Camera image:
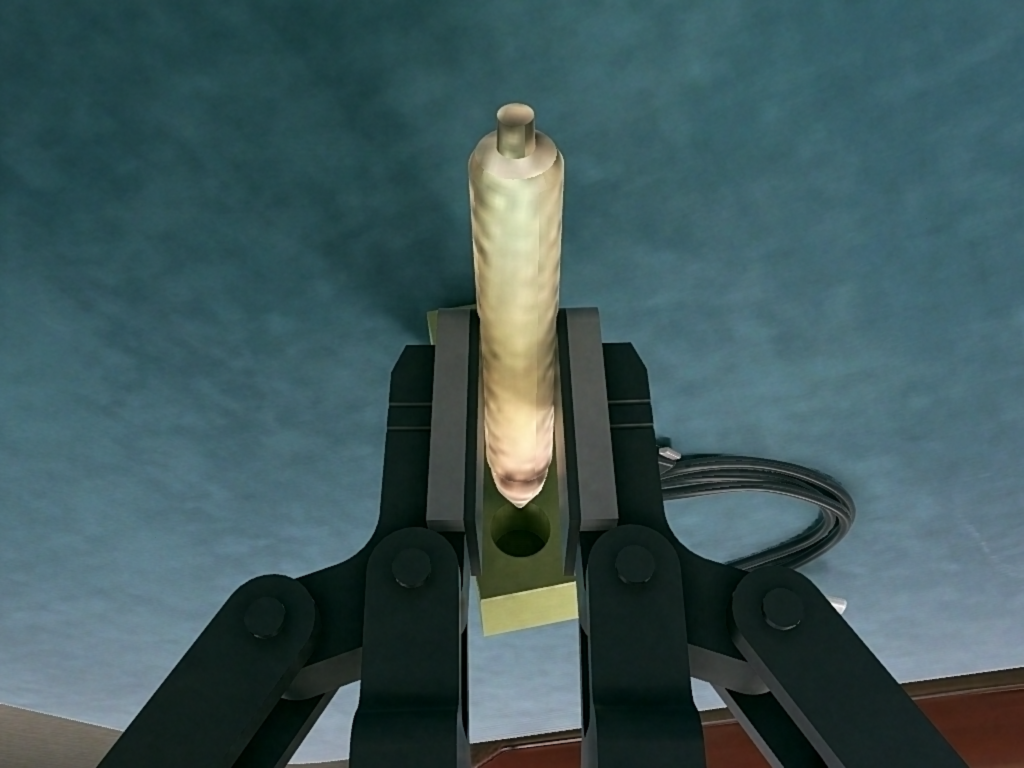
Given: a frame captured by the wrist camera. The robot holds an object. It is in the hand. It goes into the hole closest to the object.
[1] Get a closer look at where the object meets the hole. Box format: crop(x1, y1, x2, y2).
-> crop(420, 400, 640, 620)
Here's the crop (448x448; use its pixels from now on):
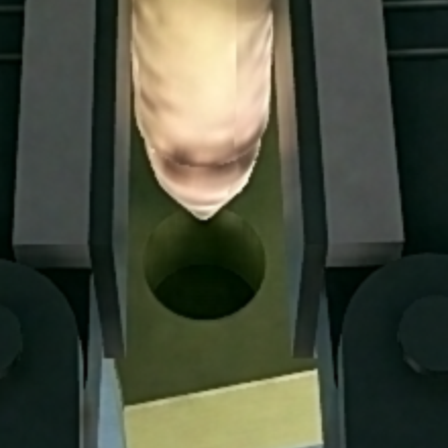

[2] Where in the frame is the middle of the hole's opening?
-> (204, 262)

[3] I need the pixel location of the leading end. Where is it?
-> (203, 212)

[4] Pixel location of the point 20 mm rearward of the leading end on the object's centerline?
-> (202, 106)

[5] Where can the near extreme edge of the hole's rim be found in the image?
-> (203, 320)

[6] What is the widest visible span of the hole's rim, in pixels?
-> 123

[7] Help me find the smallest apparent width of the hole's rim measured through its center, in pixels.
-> 113

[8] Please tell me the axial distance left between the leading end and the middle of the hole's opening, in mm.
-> 4

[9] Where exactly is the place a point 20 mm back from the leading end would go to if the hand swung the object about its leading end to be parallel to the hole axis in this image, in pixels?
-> (204, 121)

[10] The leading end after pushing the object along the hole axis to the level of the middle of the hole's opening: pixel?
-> (203, 228)

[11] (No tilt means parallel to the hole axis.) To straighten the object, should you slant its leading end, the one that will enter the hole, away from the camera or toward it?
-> away

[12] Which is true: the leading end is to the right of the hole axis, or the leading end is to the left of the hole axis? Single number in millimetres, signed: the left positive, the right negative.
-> 0

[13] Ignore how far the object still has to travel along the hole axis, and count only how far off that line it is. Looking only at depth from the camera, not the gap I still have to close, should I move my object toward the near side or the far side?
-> Toward the near side.

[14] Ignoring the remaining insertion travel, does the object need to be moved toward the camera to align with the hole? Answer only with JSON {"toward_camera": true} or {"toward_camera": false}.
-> {"toward_camera": true}

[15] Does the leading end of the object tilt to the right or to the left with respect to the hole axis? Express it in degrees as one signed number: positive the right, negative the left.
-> +1
